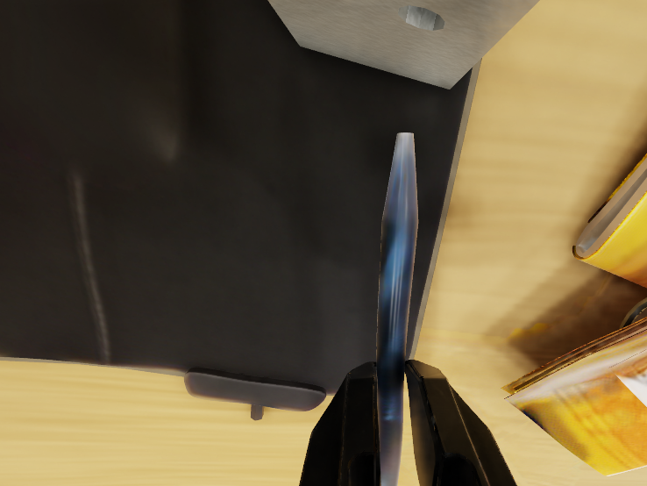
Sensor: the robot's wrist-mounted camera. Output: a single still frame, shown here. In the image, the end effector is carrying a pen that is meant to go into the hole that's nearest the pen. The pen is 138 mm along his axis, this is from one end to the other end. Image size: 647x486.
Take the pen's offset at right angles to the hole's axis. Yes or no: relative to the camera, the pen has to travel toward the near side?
No

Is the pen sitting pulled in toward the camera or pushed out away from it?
Pulled in toward the camera, 5.8 mm.
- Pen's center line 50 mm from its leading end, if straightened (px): (365, 317)
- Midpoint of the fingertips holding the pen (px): (390, 365)
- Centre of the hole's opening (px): (421, 18)
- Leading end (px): (405, 133)
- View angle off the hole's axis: 73°

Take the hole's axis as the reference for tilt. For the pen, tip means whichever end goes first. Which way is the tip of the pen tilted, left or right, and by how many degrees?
Left, 11 degrees
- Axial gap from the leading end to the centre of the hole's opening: 21.5 mm

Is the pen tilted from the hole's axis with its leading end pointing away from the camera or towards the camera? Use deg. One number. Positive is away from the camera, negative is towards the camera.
1

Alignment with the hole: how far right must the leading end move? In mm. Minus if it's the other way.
-1.7

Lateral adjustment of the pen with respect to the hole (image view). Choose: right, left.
Left
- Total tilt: 11°
